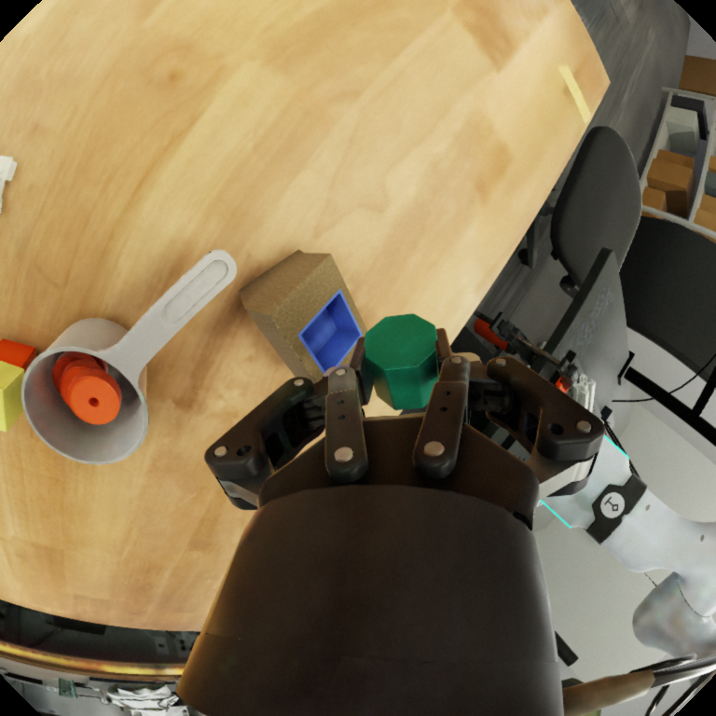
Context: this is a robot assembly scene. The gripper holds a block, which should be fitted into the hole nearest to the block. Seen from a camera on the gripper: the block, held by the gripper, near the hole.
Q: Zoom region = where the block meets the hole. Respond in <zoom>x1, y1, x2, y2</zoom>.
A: <zoom>230, 190, 490, 450</zoom>
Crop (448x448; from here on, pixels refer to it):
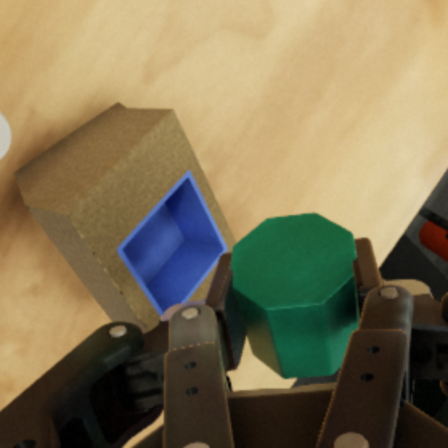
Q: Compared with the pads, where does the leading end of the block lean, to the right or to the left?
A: Left
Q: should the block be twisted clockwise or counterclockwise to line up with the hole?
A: counterclockwise
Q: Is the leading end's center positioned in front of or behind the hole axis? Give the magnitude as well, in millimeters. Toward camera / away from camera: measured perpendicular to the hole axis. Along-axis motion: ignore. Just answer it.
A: Behind, 1.2 mm
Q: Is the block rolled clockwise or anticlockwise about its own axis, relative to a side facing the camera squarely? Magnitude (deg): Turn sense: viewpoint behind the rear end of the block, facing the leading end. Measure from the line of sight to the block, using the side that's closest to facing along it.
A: Clockwise, 27.3 deg
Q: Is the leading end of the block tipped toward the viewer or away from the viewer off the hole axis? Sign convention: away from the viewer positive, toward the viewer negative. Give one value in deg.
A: 2.0
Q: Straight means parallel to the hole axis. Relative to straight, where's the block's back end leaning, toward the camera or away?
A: It's leaning toward the camera.
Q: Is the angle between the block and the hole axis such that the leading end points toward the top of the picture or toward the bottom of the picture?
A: Up
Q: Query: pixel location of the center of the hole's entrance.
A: (177, 249)
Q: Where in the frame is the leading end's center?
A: (260, 270)
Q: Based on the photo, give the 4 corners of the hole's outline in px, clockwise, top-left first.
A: (188, 176), (224, 249), (168, 319), (121, 249)
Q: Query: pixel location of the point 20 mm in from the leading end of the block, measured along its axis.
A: (303, 298)
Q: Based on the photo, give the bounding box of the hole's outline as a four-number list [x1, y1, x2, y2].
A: [121, 176, 224, 319]
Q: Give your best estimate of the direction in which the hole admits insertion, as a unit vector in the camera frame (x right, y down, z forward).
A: [-0.76, -0.23, 0.61]
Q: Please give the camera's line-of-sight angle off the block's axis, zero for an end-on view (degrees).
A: 55.0 deg
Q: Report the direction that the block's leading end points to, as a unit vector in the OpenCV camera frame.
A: [-0.64, -0.47, 0.61]
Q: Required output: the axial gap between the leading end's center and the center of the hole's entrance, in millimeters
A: 37.8 mm
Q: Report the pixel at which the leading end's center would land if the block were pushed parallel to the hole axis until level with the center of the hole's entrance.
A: (179, 249)
